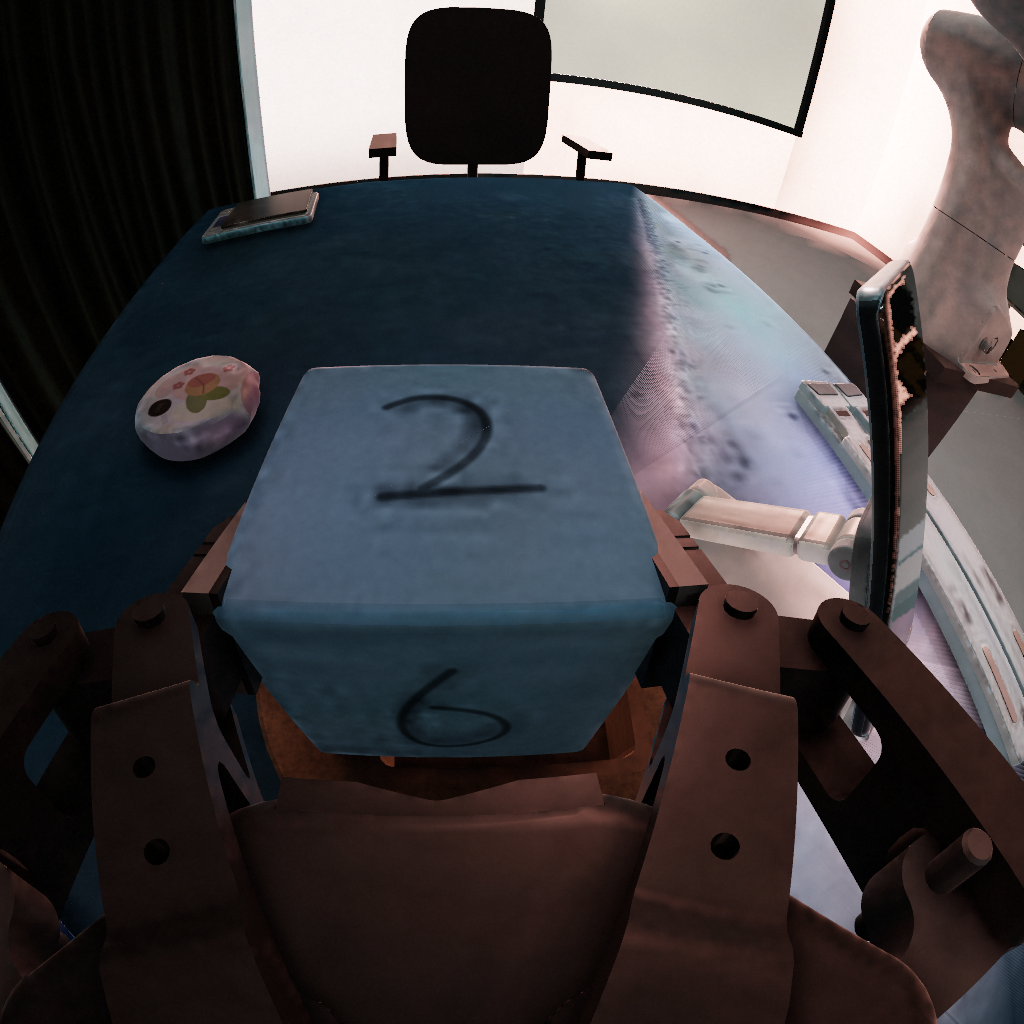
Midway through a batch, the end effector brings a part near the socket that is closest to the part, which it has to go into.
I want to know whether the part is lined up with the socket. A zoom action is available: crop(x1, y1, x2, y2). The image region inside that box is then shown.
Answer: crop(120, 260, 670, 810)
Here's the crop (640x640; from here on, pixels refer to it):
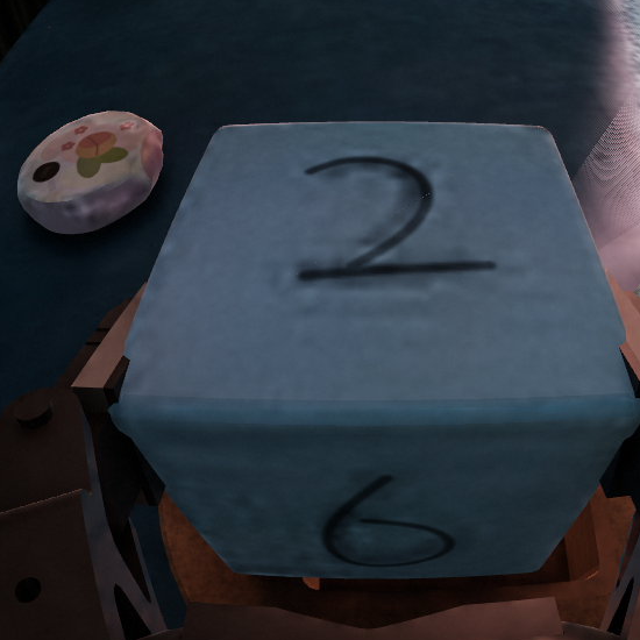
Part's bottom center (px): [381, 439]
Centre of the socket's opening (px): [445, 449]
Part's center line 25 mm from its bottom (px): [378, 381]
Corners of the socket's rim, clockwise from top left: [315, 331], [559, 329], [601, 577], [300, 590]
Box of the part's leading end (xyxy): [228, 327, 542, 576]
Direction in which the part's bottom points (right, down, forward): [-0.07, 0.69, 0.72]
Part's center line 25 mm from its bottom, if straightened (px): [377, 391]
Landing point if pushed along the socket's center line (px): [383, 451]

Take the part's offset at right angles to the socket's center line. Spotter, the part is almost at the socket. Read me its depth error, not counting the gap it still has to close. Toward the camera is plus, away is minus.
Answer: +1.3 mm

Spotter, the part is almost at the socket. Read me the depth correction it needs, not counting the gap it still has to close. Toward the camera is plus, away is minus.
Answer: -1.3 mm

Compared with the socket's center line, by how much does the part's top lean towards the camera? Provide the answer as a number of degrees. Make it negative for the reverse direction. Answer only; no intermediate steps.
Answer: -5.9

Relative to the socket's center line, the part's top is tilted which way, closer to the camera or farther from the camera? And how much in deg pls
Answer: 5.9 degrees farther

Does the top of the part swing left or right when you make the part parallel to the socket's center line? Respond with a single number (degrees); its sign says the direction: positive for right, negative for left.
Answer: -0.2

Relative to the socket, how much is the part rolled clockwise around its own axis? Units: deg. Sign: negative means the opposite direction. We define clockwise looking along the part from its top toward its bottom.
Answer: -0.3

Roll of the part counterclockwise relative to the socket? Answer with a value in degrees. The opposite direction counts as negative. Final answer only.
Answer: 0.3
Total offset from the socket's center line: 16.1 mm
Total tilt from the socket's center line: 5.9 degrees
